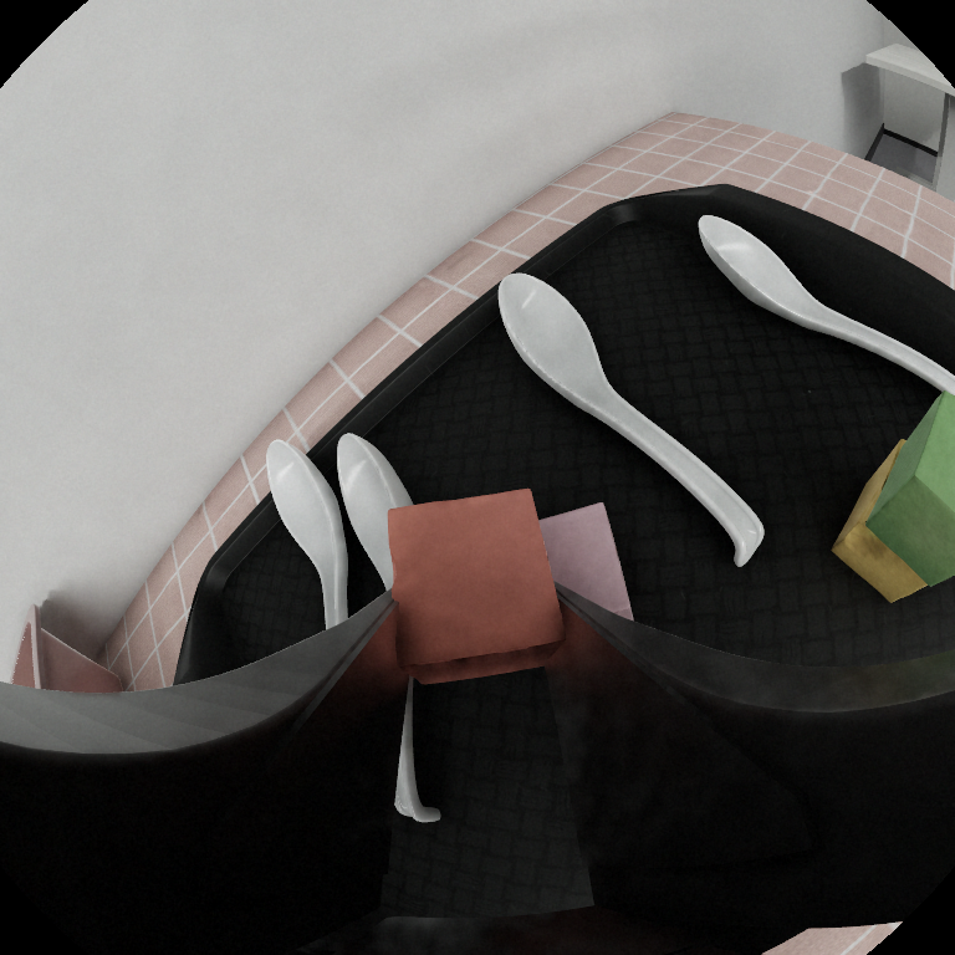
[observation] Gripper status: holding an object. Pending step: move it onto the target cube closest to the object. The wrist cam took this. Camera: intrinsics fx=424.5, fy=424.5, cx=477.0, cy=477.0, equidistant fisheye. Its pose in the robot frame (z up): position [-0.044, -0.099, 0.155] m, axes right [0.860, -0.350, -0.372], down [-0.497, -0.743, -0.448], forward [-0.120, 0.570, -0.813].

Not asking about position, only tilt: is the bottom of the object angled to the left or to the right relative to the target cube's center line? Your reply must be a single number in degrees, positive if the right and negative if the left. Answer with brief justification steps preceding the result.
Bottom at (474, 612)
30 mm back along its center line: (469, 573)
If it were straight, that would be at (421, 587)
The difference has a component of 43.8 px to the right
At about 4.28 px/mm, that's 43.8 / 4.28 = 10.2 mm
Its tail end leans asin(10.2 / 30) = 20° that way, so its bottom points to the left
Answer: -20

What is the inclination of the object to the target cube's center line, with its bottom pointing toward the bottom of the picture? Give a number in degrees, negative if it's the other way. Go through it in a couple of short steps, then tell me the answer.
Bottom at (474, 612)
30 mm back along its center line: (469, 573)
If it were straight, that would be at (421, 587)
The difference has a component of 13.0 px toward the top of the picture
At about 4.54 px/mm, that's 13.0 / 4.54 = 2.9 mm
Its tail end leans asin(2.9 / 30) = 6° that way, so its bottom points toward the bottom of the picture
Answer: 6

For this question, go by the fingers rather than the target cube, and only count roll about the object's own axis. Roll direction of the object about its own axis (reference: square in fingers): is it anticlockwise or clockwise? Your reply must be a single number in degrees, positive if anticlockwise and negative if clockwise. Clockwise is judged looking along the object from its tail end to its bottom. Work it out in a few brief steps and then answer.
Across its bottom, its midline runs from (414, 620) to (535, 602)
Square in the fingers, that would run from (414, 613) to (536, 609)
So it's rolled about 7° anticlockwise
Answer: 7

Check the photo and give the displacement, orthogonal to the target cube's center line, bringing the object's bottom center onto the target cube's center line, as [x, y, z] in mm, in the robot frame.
[25.3, 3.2, 0.0]

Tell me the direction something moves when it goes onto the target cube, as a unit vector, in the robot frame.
[0.00, 0.00, -1.00]

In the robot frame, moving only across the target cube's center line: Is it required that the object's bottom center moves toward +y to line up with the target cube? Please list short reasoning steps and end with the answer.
Move to the right ≈ 22.2 mm, along [0.93, -0.38, 0.00]
Move toward the bottom of the picture ≈ -12.5 mm, along [-0.38, -0.93, 0.00]
y: 22.2 × -0.38 + -12.5 × -0.93 = 3.2 mm
Answer: yes

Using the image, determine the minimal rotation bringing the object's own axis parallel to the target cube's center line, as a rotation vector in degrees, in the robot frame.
[-2, -21, 0]

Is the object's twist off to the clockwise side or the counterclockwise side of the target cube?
counterclockwise

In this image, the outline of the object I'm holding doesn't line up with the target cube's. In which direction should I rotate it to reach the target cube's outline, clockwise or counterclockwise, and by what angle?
Clockwise, 2°.

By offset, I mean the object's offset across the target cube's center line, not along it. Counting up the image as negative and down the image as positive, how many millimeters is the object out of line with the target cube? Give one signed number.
+12.5 mm

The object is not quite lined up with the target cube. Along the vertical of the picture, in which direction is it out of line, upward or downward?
Downward
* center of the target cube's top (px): (558, 568)
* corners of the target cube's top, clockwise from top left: (494, 530), (602, 499), (631, 609), (510, 638)
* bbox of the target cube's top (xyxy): [494, 499, 631, 638]
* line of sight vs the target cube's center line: 19°
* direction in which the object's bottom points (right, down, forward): [0.03, 0.56, 0.83]
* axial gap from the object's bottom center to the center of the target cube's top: 8.8 mm
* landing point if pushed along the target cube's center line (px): (486, 617)
